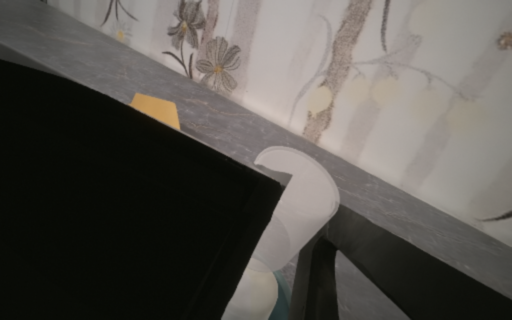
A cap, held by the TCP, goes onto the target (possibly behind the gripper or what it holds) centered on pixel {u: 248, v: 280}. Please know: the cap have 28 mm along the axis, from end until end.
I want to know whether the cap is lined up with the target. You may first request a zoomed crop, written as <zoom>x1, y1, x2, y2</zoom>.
<zoom>110, 80, 350, 320</zoom>
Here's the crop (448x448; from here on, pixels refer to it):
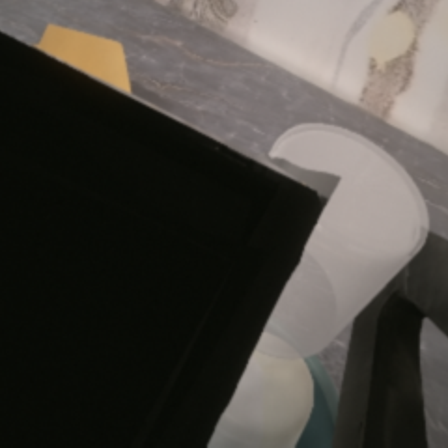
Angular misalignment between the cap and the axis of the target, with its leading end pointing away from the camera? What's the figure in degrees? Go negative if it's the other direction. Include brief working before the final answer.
If it were straight, the cap would be seen about 45° from end-on
It's seen about 42° from end-on
Its top leans 45 - 42 = 3° closer to the camera, so its leading end points farther from the camera
Final answer: +3
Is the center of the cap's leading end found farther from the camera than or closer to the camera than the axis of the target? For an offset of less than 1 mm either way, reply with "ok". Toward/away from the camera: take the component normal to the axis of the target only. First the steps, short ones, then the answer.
Leading end at (274, 287), target at (258, 374)
Gap along the axis ≈ 17.7 mm
Pushed straight on, it lands at (251, 351)
Its miss has a component of 18.2 px farther from the camera
Scale that way ≈ 4.57 px/mm
Offset = 18.2 / 4.57 = 4.0 mm
Final answer: farther
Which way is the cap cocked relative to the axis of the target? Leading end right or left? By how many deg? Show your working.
Leading end at (274, 287)
20 mm back along its center line: (329, 215)
If it were straight, that would be at (307, 198)
The difference has a component of 26.7 px right
At about 6.66 px/mm, that's 26.7 / 6.66 = 4.0 mm
Its top leans asin(4.0 / 20) = 12° that way, so its leading end points left
Final answer: left, 12°
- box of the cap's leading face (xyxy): [204, 228, 339, 359]
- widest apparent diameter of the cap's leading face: 151 px
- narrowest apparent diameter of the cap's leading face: 113 px
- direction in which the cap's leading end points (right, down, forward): [-0.41, 0.69, 0.59]
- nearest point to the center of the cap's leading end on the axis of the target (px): (283, 310)
